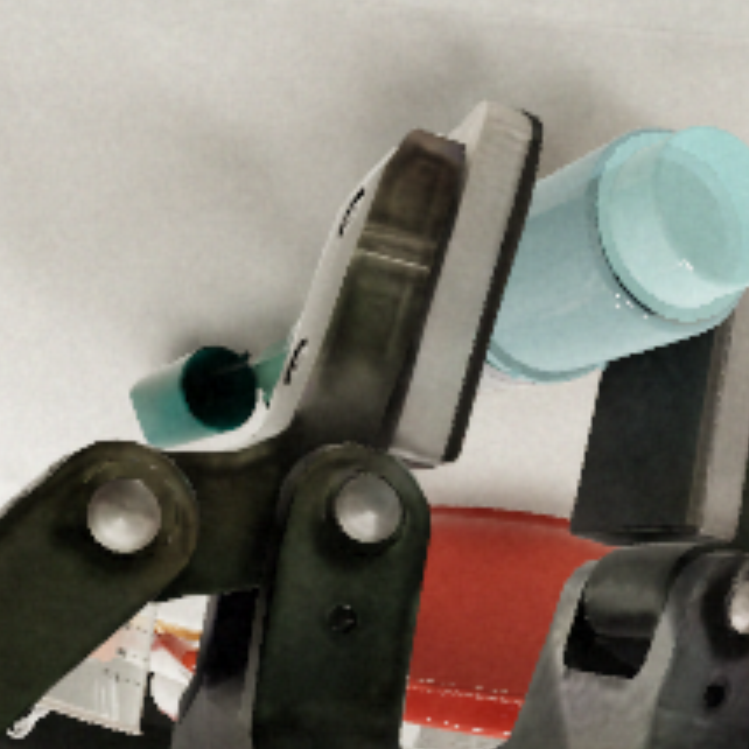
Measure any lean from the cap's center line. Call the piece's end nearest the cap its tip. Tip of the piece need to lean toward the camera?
Yes
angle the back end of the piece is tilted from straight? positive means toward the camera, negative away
+14.2°
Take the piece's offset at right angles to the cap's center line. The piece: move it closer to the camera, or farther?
Closer
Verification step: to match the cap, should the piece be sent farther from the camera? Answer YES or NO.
NO
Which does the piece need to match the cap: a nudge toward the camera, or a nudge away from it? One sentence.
It needs a nudge toward the camera.
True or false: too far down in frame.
True
